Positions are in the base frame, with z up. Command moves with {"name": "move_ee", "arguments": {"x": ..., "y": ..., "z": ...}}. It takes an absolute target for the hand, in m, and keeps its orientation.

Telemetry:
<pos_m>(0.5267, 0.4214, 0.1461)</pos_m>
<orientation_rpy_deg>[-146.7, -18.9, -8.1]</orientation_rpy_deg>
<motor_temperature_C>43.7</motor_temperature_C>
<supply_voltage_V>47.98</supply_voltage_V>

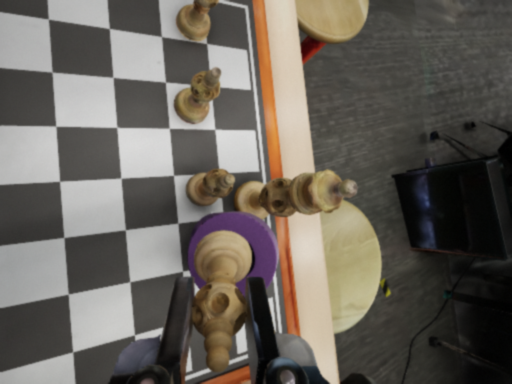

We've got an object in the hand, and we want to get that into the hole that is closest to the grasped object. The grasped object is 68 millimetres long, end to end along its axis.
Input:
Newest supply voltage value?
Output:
47.98 V
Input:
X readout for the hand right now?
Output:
0.5267
